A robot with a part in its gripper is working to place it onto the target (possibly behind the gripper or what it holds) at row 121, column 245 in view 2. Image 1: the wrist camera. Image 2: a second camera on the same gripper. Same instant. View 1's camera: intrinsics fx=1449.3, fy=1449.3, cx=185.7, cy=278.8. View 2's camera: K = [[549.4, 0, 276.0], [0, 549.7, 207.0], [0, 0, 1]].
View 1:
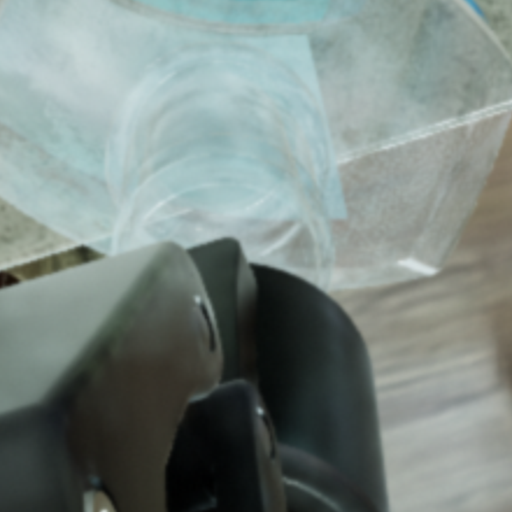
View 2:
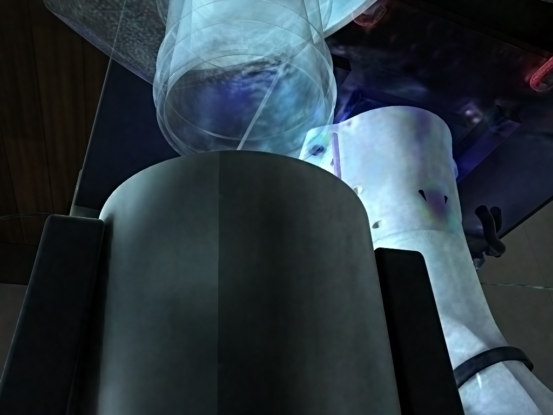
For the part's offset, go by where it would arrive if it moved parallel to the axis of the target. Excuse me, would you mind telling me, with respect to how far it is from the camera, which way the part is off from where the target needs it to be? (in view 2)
Too near the camera
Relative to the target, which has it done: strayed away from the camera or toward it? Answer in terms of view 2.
toward
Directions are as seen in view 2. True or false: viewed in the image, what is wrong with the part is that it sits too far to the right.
False
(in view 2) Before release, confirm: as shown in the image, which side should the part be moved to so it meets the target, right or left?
Right
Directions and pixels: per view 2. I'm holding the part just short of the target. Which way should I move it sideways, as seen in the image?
Right.
